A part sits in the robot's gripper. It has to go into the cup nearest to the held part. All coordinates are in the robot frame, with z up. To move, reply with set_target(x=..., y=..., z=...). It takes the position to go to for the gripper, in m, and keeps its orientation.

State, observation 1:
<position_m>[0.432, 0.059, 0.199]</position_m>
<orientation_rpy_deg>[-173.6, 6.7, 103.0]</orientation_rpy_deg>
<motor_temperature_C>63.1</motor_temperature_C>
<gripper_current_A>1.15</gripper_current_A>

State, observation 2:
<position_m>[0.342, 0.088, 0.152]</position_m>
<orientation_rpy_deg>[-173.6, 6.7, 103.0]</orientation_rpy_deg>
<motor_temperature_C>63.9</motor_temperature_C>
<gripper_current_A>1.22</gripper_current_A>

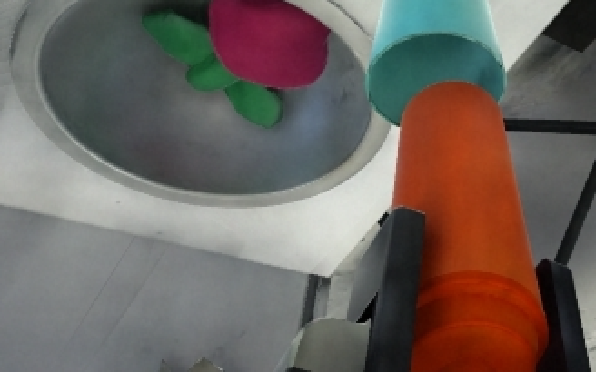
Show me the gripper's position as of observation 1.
[0.432, 0.059, 0.199]
